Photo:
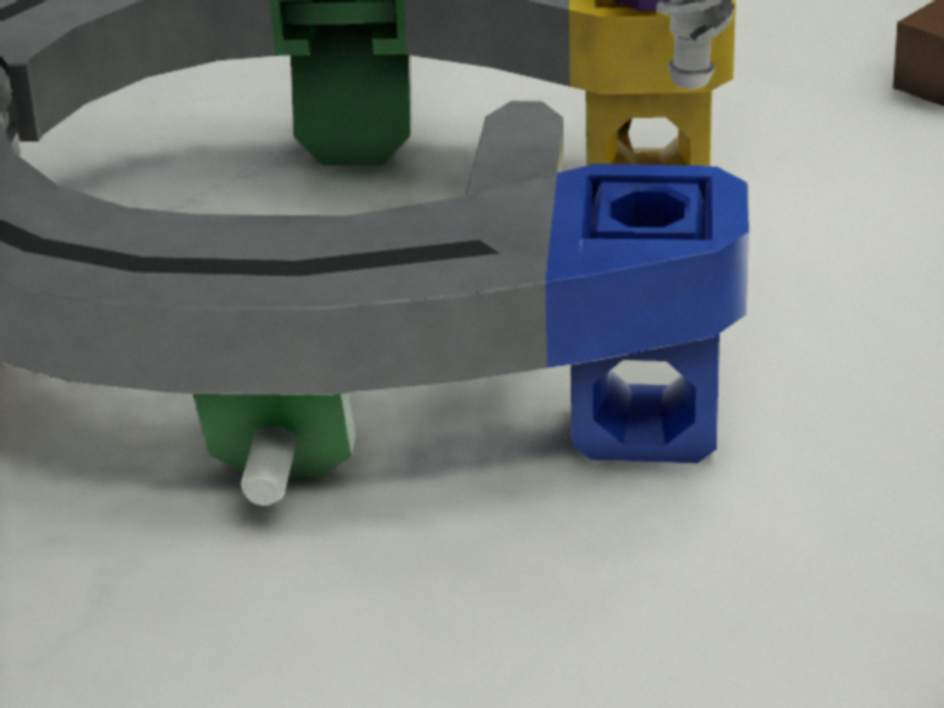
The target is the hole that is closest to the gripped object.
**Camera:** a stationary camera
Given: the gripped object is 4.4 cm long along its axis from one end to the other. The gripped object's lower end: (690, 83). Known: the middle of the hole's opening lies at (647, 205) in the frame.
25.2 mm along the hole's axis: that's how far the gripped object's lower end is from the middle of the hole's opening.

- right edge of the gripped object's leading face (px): (710, 83)
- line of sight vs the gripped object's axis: 67°
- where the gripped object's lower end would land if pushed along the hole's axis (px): (687, 227)
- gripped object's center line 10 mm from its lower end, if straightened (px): (691, 22)
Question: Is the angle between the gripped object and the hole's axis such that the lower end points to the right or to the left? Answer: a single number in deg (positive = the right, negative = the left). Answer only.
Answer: -3
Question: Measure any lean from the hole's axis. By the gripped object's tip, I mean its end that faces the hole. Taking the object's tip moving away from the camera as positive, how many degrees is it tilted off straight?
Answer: -3°
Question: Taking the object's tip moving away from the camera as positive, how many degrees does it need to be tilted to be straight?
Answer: 3°
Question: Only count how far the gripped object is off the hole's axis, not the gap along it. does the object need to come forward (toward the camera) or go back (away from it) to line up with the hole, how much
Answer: back, 6.7 mm
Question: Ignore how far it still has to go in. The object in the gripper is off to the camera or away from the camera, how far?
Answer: To the camera, 6.7 mm.
